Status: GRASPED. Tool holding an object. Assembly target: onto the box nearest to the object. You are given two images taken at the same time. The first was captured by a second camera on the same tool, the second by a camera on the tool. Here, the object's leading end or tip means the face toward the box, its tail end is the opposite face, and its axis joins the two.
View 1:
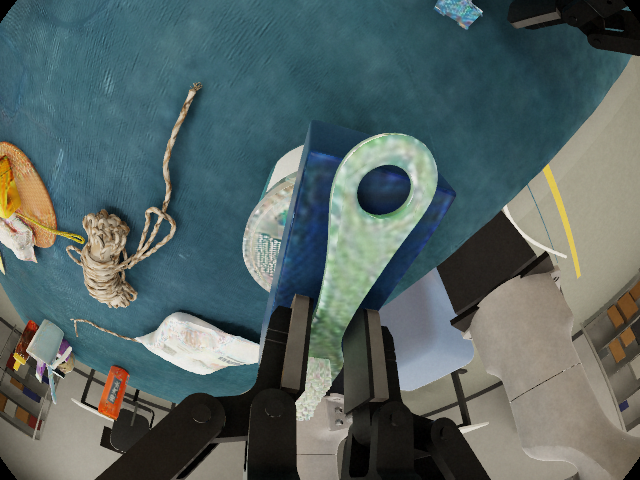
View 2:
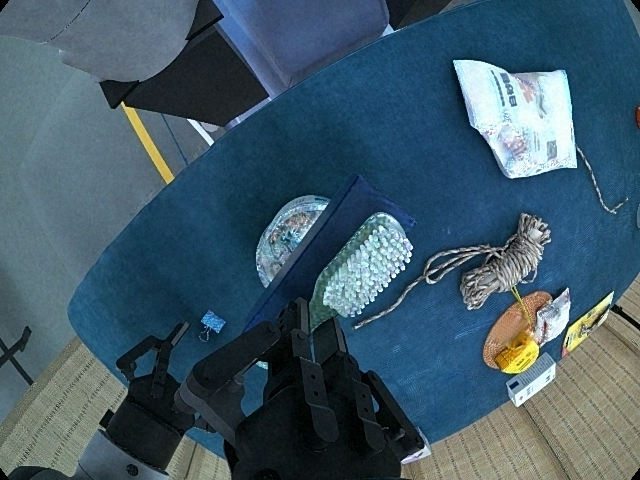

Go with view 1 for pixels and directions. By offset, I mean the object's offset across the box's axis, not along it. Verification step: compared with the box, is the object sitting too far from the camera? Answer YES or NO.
NO
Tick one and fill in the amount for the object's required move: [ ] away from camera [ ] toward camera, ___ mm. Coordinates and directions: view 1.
Away from camera, 10.8 mm
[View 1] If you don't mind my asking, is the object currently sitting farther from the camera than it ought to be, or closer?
closer
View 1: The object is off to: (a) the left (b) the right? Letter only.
a
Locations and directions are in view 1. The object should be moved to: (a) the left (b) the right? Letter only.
b
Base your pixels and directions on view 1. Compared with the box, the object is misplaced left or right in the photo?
Left
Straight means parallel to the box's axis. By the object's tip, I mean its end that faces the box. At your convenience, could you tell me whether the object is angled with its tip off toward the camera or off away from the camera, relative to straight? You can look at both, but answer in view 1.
Away
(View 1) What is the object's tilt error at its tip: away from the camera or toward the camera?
The tip is off by 7° away from the camera.
